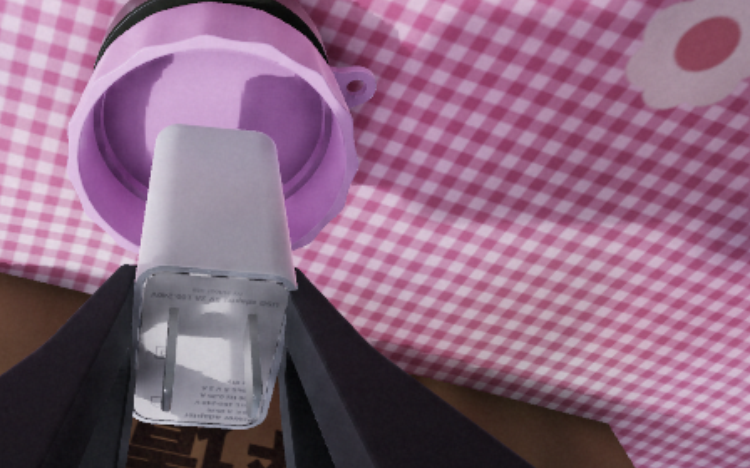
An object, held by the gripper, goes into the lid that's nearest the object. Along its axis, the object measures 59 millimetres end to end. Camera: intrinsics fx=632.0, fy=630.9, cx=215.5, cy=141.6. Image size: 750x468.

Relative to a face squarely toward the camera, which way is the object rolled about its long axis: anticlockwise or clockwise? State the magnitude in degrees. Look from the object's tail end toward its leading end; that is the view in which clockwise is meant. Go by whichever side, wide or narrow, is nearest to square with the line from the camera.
6° clockwise

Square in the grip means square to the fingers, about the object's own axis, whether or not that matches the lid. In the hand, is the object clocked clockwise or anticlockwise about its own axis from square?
Clockwise

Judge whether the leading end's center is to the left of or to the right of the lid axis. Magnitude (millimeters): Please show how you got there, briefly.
Leading end at (208, 199), lid at (211, 169)
Gap along the axis ≈ 7.7 mm
Pushed straight in, it lands at (209, 179)
Its miss has a component of 2.5 px to the left
Scale that way ≈ 4.21 px/mm
Offset = 2.5 / 4.21 = 0.6 mm
Answer: 0.6 mm left

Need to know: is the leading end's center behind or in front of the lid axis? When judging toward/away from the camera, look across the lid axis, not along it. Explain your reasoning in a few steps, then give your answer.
Leading end at (208, 199), lid at (211, 169)
Gap along the axis ≈ 7.7 mm
Pushed straight in, it lands at (209, 179)
Its miss has a component of 10.0 px away from the viewer
Scale that way ≈ 3.38 px/mm
Offset = 10.0 / 3.38 = 3.0 mm
Answer: Behind

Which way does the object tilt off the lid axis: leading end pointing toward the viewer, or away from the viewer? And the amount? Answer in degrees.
1° away
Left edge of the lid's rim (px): (78, 166)
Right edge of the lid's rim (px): (344, 172)
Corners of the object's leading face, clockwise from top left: (158, 118), (279, 130), (251, 268), (146, 259)
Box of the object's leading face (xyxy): [146, 118, 279, 268]
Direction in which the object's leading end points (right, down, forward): [0.00, -0.54, 0.84]
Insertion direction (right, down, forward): [0.01, -0.55, 0.83]
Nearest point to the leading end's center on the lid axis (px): (211, 189)
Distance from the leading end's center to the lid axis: 3.0 mm
